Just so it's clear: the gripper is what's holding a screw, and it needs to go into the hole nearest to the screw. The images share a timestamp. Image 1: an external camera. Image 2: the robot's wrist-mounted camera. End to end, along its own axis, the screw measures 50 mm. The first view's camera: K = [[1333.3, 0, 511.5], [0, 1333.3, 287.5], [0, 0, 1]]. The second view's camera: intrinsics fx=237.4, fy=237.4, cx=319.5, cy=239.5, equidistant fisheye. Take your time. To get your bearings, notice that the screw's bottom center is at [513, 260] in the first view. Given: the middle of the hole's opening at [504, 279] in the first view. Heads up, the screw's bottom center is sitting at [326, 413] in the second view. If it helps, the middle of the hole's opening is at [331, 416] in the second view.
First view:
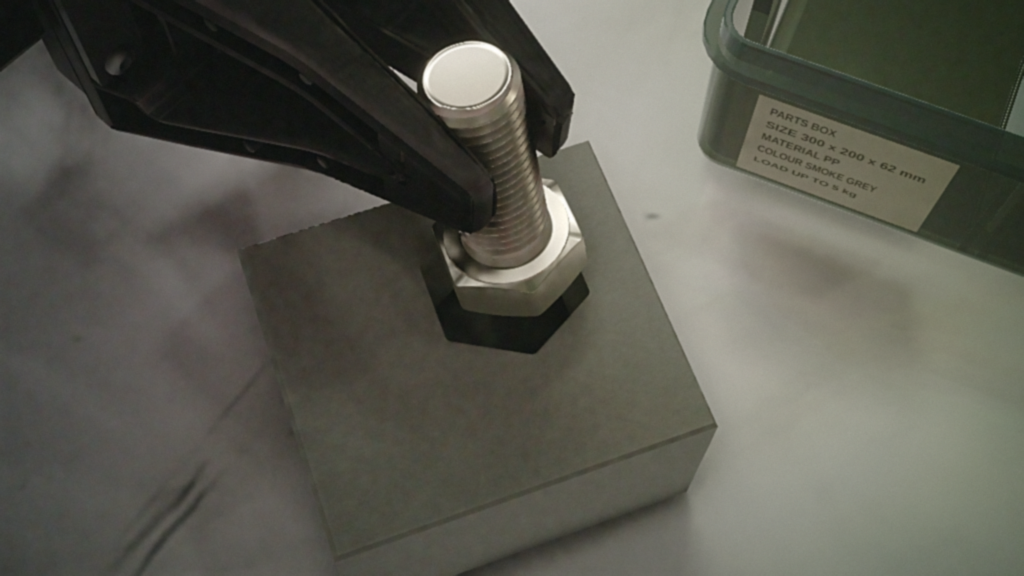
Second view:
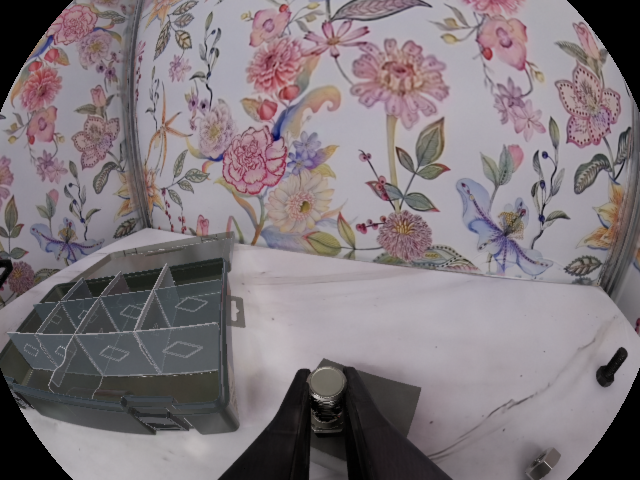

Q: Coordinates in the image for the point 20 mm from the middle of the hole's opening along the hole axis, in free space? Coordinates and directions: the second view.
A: [331, 400]
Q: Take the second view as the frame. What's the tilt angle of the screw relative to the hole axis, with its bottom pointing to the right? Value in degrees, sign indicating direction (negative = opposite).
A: -1
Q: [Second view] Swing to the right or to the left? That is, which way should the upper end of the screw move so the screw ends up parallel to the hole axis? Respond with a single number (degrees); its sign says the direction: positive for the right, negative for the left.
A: -1
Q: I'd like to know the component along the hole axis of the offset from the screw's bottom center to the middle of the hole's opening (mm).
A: 4
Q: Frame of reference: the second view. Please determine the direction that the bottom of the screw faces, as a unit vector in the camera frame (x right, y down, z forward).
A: [0.02, 0.83, 0.56]
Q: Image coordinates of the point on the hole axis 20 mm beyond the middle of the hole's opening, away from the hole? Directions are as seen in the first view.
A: [505, 228]
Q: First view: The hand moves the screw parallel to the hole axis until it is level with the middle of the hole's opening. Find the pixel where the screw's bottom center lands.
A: [513, 270]
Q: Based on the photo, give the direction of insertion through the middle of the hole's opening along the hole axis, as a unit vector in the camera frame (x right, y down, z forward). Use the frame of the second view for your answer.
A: [0.04, 0.92, 0.39]
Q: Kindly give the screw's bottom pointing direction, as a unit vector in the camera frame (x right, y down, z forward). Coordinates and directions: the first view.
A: [0.14, 0.52, 0.84]
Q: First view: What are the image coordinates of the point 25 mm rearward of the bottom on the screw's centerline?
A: [492, 177]
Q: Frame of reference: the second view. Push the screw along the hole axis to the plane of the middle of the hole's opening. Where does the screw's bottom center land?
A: [326, 416]
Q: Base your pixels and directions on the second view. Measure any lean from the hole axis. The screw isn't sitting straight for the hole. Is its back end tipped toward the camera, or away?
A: Toward
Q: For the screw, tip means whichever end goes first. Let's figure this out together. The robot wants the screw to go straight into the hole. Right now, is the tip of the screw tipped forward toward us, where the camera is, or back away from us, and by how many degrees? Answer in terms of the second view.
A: Back away from us, 11 degrees.
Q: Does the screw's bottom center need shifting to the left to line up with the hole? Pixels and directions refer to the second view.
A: no
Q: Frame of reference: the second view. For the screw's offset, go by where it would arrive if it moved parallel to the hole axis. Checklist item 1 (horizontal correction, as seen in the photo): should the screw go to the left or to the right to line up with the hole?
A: Right
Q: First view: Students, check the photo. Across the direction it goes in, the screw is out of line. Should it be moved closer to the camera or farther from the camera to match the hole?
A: Closer
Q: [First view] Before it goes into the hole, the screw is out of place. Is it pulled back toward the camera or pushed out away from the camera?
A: Pushed out
